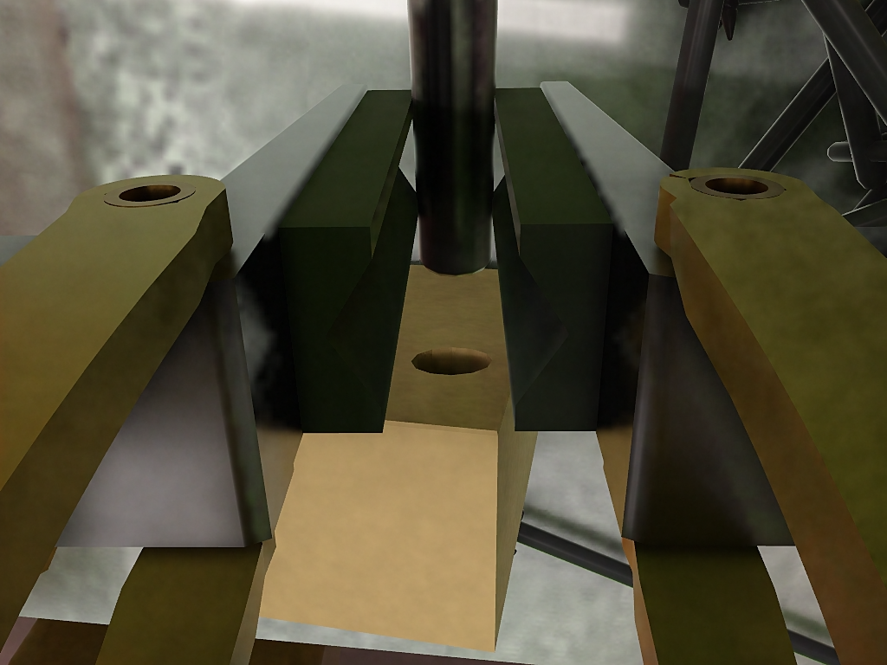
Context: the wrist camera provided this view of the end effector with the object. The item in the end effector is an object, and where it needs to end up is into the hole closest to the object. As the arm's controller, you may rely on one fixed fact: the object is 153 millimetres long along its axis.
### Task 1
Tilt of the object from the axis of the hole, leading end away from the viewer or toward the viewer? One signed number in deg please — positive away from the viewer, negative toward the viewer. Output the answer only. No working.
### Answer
14.8
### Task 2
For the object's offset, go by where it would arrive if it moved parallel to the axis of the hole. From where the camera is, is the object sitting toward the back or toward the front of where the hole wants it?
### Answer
back
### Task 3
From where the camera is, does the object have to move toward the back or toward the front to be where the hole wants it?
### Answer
front
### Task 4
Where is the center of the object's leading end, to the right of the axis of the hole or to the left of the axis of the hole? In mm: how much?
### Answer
0.9 mm right
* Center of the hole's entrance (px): (451, 360)
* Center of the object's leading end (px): (455, 264)
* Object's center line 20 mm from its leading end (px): (454, 159)
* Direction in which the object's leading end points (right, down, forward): [0.02, 0.78, 0.62]
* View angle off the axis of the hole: 64.1°
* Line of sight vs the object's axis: 56.3°
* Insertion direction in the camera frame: [0.02, 0.91, 0.40]
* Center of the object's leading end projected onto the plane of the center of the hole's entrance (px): (456, 356)
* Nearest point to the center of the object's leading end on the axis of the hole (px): (450, 267)
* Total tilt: 14.8°
